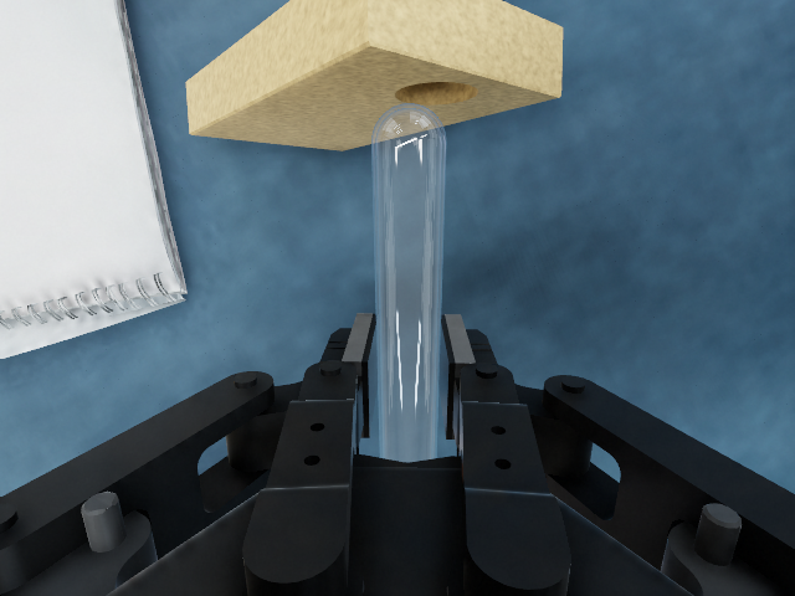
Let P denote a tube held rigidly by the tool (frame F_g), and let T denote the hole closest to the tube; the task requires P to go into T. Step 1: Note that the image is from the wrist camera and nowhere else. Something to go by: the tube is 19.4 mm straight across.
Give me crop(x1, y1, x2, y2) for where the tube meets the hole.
crop(190, 10, 590, 410)
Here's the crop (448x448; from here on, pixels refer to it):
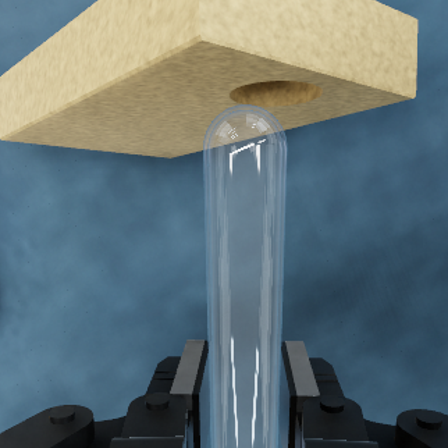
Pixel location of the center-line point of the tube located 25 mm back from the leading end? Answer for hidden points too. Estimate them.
(244, 215)
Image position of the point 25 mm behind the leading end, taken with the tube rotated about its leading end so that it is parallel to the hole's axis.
(246, 218)
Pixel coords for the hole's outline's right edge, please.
(322, 93)
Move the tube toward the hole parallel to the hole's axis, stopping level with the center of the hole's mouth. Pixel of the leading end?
(245, 90)
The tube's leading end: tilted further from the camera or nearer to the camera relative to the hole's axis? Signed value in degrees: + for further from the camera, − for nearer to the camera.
-16
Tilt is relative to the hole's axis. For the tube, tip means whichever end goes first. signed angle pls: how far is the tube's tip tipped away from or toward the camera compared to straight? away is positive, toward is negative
-16°
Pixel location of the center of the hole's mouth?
(275, 94)
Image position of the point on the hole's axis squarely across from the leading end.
(275, 108)
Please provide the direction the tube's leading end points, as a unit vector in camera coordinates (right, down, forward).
[-0.01, -0.92, -0.40]
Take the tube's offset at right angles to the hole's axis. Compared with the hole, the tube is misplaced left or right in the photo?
Left
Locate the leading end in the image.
(245, 104)
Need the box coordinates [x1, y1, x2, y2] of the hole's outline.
[229, 80, 322, 106]
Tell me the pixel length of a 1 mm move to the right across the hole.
4.4
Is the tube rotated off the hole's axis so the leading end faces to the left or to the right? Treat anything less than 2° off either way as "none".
none
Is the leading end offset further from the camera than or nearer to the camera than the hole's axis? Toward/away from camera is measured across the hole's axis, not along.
Nearer
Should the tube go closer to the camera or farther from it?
Farther
